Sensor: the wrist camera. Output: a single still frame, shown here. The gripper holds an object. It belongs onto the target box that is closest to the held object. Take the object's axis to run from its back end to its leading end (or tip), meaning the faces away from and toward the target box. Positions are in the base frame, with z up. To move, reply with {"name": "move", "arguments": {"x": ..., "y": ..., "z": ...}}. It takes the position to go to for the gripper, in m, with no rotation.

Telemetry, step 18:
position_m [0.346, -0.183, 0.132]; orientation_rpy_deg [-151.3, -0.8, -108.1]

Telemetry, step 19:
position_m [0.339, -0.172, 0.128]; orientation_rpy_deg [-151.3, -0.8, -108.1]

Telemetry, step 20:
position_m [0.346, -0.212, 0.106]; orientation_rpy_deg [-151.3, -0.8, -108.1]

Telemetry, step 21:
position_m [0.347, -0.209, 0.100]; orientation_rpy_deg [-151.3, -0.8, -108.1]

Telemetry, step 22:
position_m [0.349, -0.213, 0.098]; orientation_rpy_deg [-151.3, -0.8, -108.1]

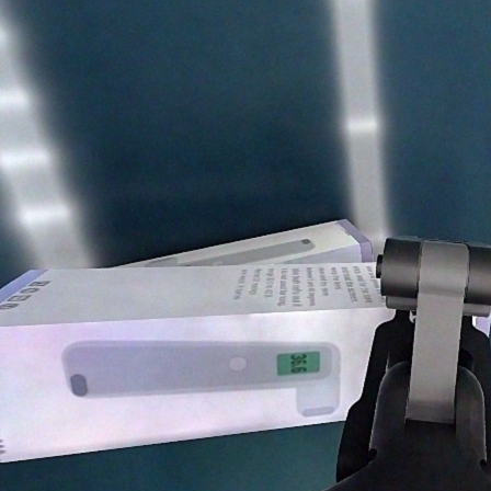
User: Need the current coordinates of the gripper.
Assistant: [0.349, -0.213, 0.098]
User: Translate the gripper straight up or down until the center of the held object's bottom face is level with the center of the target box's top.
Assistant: {"name": "move", "arguments": {"x": 0.349, "y": -0.213, "z": 0.071}}
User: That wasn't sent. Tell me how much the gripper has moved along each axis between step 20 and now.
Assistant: [0.003, -0.001, -0.008]
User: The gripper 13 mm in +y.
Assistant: {"name": "move", "arguments": {"x": 0.349, "y": -0.200, "z": 0.098}}
